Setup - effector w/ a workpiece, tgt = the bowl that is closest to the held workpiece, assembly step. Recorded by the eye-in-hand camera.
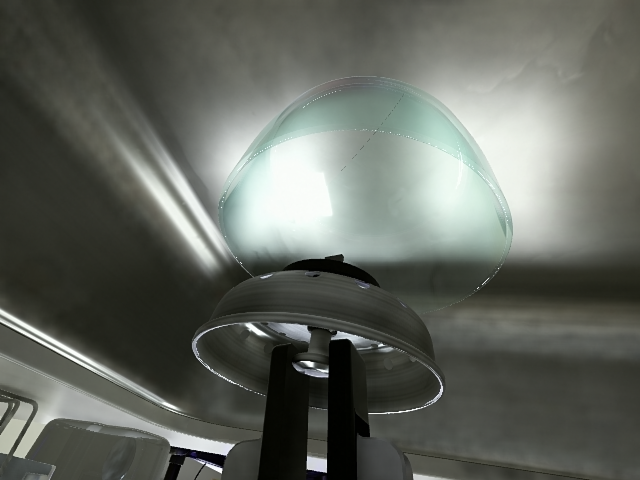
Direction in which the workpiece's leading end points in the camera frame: [0.16, -0.77, 0.62]
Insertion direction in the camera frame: [0.16, -0.76, 0.63]
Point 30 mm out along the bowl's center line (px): [348, 300]
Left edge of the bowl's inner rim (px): [224, 233]
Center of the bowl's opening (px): [354, 251]
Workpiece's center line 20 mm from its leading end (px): [327, 299]

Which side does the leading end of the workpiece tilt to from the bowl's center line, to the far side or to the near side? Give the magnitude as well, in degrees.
Near side, 1°

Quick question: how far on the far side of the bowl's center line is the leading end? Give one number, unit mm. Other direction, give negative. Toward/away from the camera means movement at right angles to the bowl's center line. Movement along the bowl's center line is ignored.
-31
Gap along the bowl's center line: 29 mm
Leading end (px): [334, 256]

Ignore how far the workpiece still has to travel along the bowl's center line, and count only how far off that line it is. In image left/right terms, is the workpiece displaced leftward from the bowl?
Yes

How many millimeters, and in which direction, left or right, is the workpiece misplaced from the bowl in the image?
9 mm, left

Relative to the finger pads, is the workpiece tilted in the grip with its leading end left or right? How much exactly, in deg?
Right, 8°

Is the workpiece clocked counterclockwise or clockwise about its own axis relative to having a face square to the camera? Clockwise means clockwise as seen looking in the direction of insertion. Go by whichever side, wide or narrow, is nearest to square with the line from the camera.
Counterclockwise
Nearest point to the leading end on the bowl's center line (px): [349, 298]
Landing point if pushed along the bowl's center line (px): [342, 208]
